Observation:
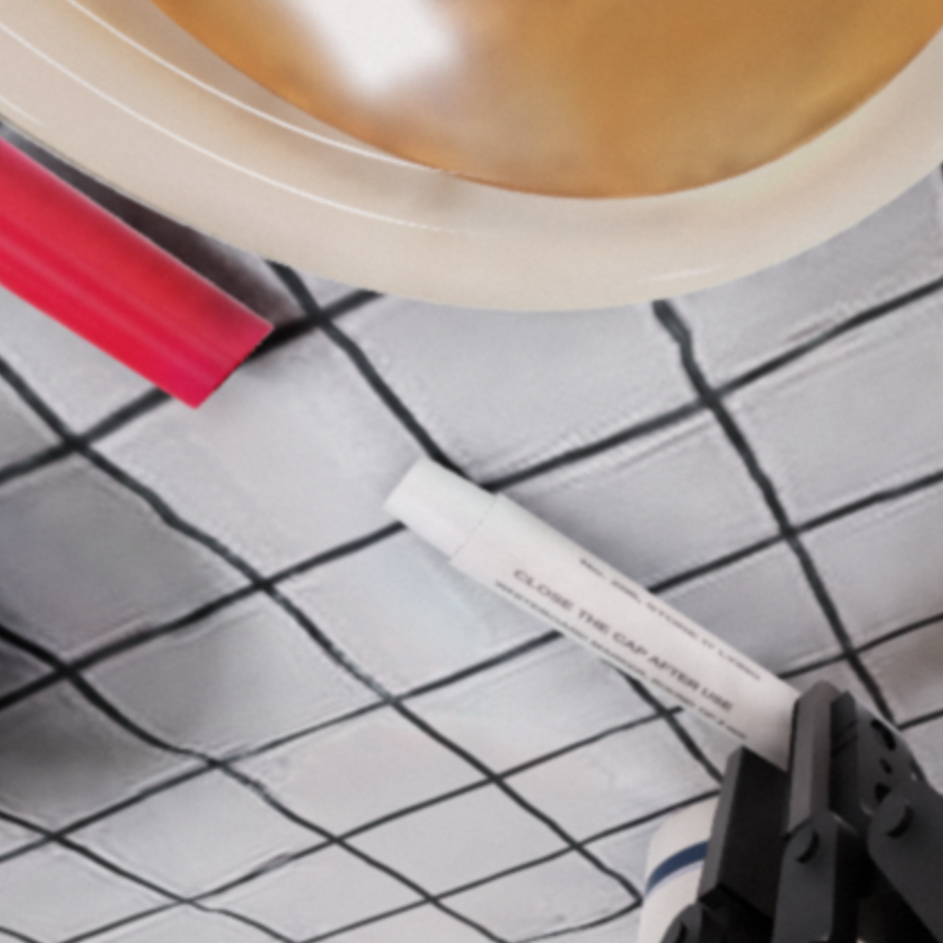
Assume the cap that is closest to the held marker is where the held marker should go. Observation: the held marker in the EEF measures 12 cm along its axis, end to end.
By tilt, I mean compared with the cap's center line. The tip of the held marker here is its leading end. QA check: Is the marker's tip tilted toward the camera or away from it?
The tip is tilted 14° away from the camera.
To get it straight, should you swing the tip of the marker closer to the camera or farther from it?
closer
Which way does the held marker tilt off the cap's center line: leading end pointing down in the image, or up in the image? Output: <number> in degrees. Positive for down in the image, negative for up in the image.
1
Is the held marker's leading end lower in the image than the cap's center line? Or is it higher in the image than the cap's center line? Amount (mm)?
0.2 mm lower
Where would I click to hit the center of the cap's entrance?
x=235, y=368
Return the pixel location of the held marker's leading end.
x=402, y=480
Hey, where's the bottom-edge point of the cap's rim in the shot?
x=202, y=404
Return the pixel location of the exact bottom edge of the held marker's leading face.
x=380, y=507
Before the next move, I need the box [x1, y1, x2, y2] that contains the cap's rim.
[202, 333, 267, 403]
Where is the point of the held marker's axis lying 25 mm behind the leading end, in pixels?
x=525, y=560
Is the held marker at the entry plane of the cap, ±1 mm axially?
no
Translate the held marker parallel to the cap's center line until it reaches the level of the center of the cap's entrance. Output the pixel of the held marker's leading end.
x=235, y=369
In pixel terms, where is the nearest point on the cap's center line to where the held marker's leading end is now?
x=408, y=483
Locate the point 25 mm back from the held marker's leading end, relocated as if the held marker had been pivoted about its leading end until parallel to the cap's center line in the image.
x=517, y=558
